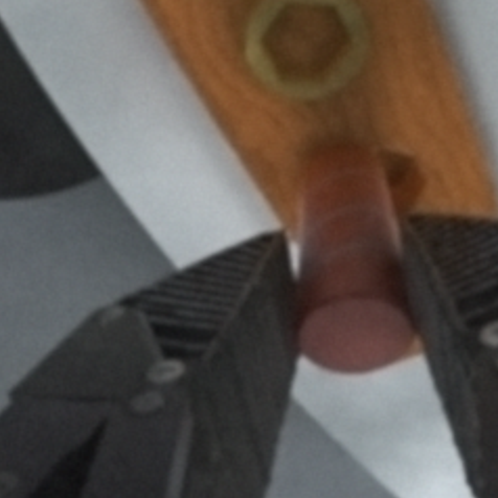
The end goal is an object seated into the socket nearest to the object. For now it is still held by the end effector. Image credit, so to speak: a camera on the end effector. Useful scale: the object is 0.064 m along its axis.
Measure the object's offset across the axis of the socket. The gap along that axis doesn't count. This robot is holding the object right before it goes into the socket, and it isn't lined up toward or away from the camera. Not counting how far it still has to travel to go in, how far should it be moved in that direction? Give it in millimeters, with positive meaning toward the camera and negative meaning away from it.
-9.0 mm
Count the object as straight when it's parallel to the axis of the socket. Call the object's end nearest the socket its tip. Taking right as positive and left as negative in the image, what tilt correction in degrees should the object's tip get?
-4°
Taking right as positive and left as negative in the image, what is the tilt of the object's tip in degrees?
4°
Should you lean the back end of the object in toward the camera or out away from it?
away
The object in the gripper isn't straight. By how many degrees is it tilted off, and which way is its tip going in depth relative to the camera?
6°, tip away from the camera
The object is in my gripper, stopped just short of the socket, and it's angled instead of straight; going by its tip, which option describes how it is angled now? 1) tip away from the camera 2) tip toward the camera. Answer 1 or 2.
1
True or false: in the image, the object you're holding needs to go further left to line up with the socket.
False
